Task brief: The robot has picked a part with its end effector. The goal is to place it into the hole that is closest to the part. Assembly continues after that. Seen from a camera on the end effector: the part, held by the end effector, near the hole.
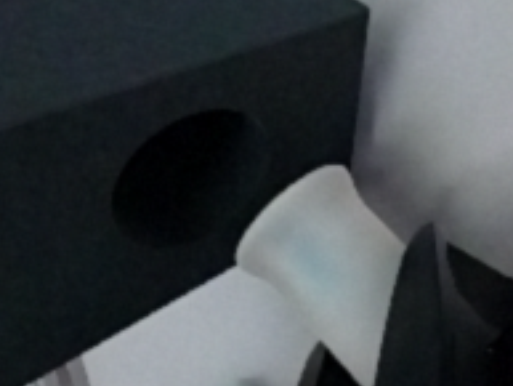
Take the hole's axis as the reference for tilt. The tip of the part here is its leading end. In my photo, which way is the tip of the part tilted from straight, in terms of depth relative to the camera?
Toward the camera
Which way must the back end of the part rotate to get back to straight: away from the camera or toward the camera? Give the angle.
Toward the camera, 13.2°
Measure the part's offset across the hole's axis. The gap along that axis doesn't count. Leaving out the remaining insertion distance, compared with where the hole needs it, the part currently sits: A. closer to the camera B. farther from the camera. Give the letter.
B
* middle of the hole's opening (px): [199, 182]
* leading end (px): [292, 215]
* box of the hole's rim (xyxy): [111, 109, 270, 247]
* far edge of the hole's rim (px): [234, 216]
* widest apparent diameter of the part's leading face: 144 px
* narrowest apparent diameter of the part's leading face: 45 px
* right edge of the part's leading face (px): [344, 169]
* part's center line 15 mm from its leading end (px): [340, 266]
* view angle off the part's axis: 71.8°
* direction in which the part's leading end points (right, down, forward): [-0.69, -0.68, 0.25]
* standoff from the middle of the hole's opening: 12 mm
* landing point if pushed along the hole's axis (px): [259, 180]
